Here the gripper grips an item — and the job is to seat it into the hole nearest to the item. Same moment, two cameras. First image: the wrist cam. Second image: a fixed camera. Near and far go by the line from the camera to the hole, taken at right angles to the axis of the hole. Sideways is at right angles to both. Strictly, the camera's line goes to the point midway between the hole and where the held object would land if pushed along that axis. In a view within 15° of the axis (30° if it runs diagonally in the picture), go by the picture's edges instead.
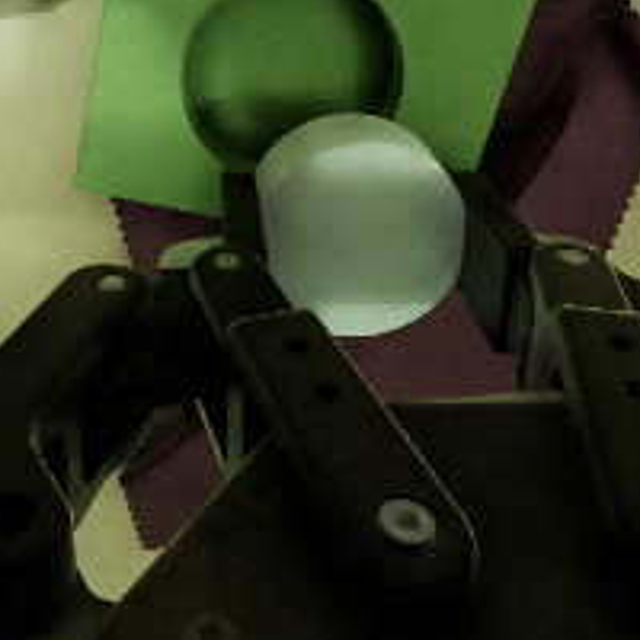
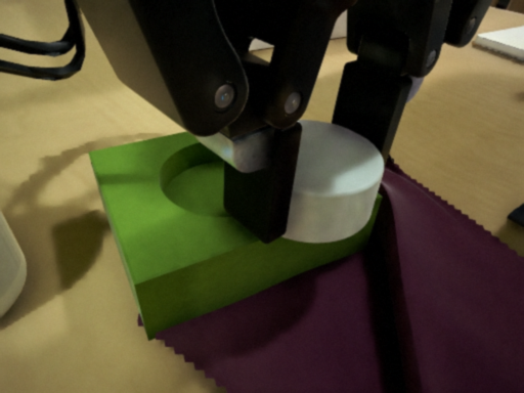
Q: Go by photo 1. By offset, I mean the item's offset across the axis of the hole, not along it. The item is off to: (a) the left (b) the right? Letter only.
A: b

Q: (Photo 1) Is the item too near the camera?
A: No

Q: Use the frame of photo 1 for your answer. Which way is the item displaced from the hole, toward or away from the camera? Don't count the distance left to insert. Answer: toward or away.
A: away

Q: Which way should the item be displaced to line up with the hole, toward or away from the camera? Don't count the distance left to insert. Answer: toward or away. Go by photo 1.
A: toward
